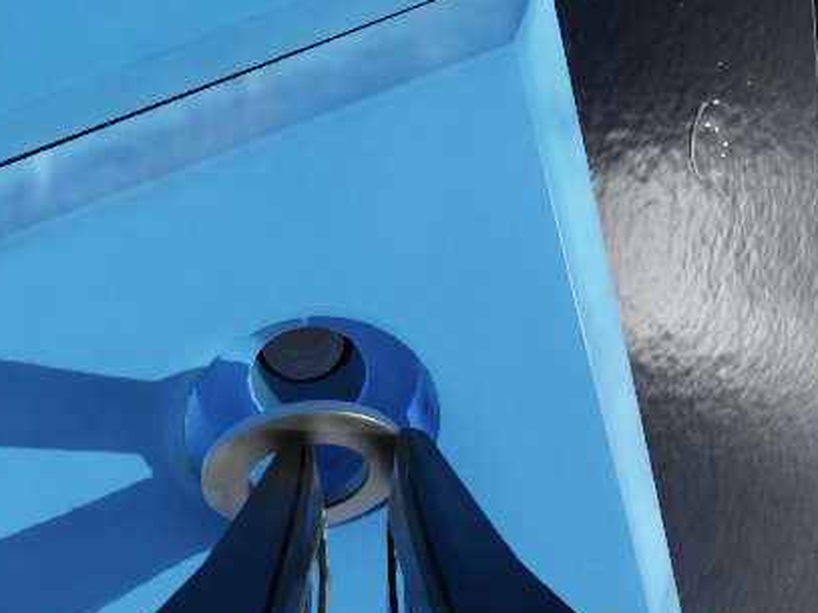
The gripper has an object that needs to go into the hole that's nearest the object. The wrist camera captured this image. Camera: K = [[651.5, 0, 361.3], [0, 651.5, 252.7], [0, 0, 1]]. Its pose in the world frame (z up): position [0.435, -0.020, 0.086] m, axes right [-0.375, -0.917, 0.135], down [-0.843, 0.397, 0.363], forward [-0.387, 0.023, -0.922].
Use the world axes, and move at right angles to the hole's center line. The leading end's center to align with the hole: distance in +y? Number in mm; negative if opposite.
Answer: -1.8
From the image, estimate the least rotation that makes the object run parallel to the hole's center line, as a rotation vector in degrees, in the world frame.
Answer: [5, 18, 0]
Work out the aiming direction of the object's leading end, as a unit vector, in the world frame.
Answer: [0.30, -0.08, -0.95]
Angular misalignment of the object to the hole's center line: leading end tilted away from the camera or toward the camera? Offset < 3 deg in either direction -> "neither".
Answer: Toward
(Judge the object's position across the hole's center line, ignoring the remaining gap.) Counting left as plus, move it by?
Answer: -1.8 mm
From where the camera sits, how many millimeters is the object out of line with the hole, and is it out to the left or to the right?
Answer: 1.8 mm, to the left
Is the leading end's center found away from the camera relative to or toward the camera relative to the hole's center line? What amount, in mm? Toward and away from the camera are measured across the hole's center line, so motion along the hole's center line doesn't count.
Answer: 0.2 mm away
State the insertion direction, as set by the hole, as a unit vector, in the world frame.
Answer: [0.00, 0.00, -1.00]
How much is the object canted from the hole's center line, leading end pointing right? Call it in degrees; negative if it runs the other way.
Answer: -1.2
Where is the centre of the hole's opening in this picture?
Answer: [315, 430]
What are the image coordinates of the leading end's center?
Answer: [306, 463]
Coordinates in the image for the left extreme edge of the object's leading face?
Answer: [203, 479]
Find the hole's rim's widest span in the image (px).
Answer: 254
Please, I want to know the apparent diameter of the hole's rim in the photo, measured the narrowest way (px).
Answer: 208
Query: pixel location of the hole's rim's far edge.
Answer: [324, 528]
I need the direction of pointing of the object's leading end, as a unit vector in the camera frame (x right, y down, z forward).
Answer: [-0.16, -0.63, 0.76]
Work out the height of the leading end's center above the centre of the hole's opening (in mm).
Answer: 7.2
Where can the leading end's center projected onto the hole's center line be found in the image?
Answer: [318, 460]
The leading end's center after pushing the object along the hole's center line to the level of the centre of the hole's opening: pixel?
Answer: [303, 433]
